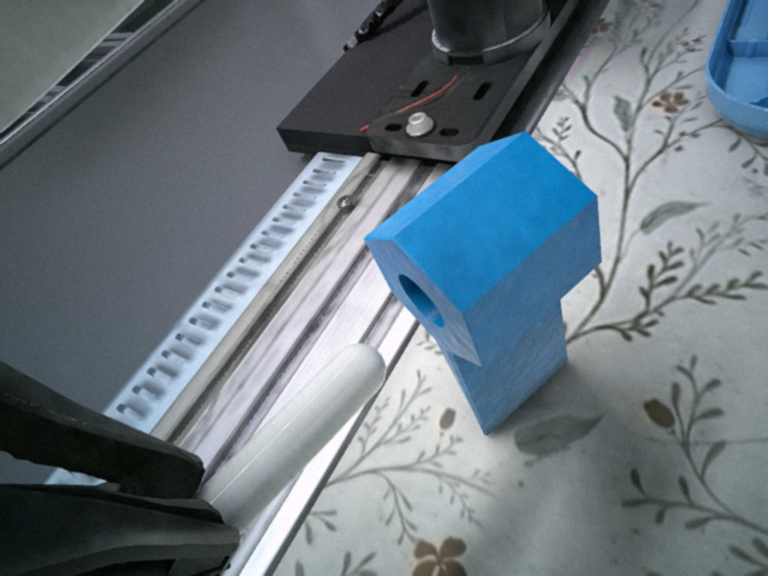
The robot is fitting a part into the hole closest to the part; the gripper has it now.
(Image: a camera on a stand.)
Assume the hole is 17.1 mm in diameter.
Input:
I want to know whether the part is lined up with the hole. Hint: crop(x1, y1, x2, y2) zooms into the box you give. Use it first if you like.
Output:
crop(190, 200, 560, 570)
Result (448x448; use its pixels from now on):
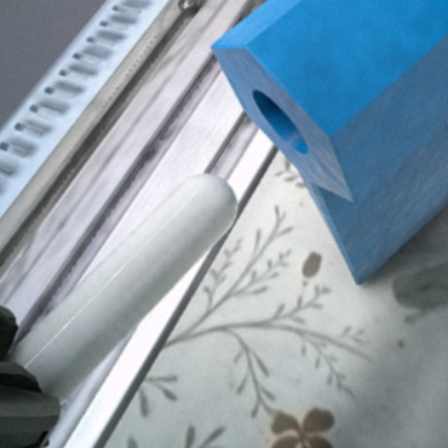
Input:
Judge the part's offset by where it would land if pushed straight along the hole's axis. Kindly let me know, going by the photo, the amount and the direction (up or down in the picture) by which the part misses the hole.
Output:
Down, 2.6 mm
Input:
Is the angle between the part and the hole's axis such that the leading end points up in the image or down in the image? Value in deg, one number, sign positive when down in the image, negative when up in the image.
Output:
-5
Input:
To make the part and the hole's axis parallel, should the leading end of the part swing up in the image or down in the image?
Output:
Down
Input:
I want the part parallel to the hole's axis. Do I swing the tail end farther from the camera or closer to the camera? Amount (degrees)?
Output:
Closer, 6°
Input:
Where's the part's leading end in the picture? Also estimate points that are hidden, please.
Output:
[228, 182]
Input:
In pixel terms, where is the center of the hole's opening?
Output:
[279, 122]
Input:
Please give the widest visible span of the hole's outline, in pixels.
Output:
83 px
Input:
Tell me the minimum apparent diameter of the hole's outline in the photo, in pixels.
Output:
19 px
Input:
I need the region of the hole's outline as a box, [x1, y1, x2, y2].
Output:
[252, 89, 307, 153]
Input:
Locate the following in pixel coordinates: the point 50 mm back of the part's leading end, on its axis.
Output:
[47, 366]
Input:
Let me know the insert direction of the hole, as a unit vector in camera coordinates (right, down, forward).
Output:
[0.76, -0.62, 0.19]
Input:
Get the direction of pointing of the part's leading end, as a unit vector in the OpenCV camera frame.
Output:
[0.70, -0.70, 0.10]
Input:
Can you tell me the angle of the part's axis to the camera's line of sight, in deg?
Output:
90°
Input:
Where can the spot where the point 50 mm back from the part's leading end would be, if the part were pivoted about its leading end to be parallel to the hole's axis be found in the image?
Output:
[25, 355]
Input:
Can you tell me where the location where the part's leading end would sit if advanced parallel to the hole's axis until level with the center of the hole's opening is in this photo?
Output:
[287, 131]
